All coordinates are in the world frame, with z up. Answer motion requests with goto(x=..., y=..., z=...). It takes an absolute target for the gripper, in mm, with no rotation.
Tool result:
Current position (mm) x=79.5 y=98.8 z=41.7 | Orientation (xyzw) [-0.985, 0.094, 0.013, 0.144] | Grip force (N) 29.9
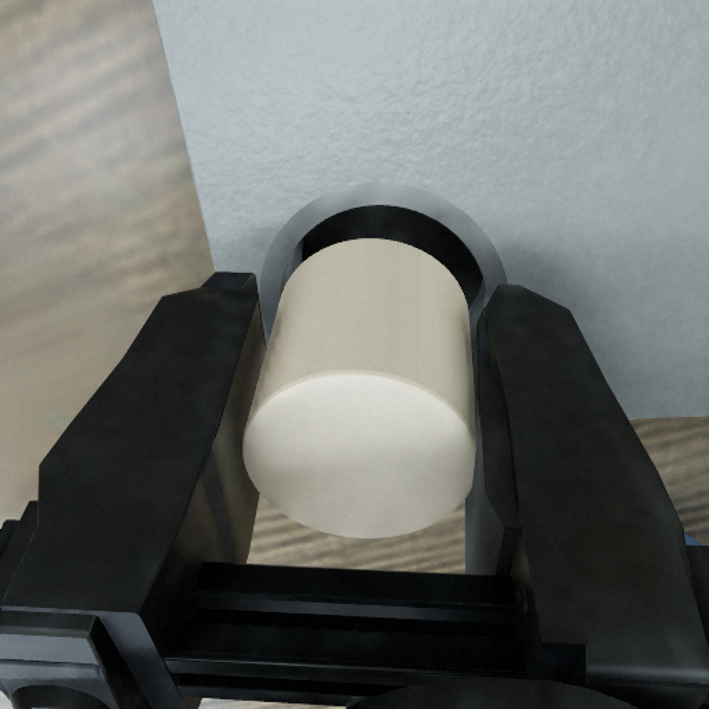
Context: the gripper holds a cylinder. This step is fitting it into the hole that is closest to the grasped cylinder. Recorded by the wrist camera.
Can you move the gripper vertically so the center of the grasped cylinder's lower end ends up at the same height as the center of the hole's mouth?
goto(x=79.5, y=98.8, z=37.0)
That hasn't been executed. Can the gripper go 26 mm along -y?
goto(x=79.5, y=72.8, z=41.7)
